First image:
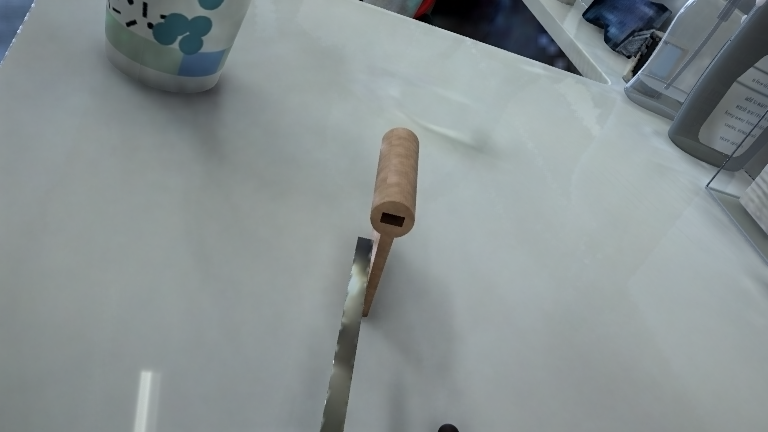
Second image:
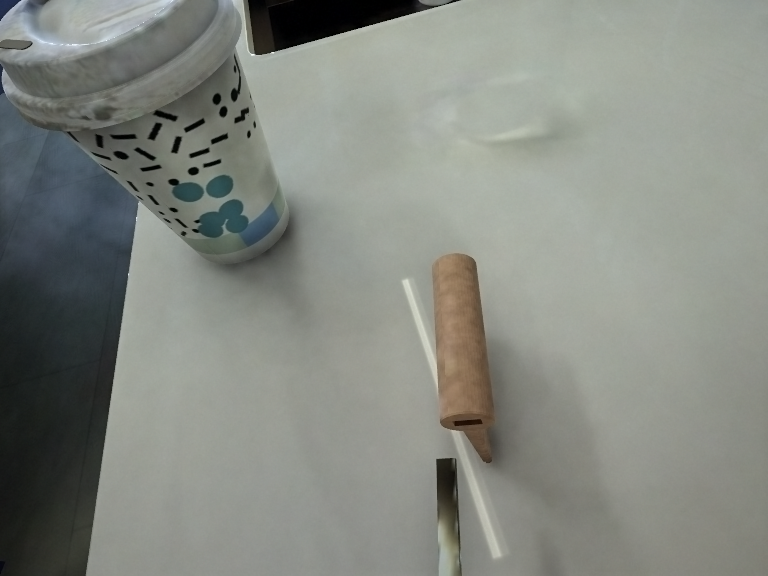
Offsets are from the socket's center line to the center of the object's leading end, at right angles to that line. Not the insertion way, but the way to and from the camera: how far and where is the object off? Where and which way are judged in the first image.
4.5 mm too far from the camera

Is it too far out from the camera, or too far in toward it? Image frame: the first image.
Too far out from the camera, 4.5 mm.

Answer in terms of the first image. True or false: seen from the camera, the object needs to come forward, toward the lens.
True

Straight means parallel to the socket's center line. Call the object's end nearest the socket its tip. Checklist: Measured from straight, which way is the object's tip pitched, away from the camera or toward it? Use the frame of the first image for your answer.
The tip is pitched 2.1° away from the camera.

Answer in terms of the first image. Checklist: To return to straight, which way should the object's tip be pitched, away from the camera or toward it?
The tip should be pitched 2.1° toward the camera.

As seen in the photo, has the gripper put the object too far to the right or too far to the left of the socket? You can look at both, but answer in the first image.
It has put it too far to the left.

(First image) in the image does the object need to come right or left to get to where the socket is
right

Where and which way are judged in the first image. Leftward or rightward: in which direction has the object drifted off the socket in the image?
Leftward
